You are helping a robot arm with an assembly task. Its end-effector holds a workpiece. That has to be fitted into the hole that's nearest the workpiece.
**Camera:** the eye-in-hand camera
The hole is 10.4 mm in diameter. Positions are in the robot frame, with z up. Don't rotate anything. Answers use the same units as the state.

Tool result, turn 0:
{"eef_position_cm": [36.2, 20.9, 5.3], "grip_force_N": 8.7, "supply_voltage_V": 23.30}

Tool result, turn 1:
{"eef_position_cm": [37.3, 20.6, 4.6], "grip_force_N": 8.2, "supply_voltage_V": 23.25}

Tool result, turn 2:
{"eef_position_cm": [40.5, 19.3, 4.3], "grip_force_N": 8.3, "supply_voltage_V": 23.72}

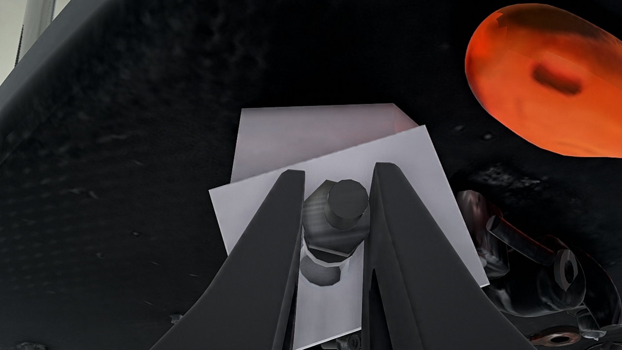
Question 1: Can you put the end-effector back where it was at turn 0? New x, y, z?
[36.2, 20.9, 5.3]
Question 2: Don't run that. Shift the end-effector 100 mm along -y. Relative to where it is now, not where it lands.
[0.0, -10.0, 0.0]
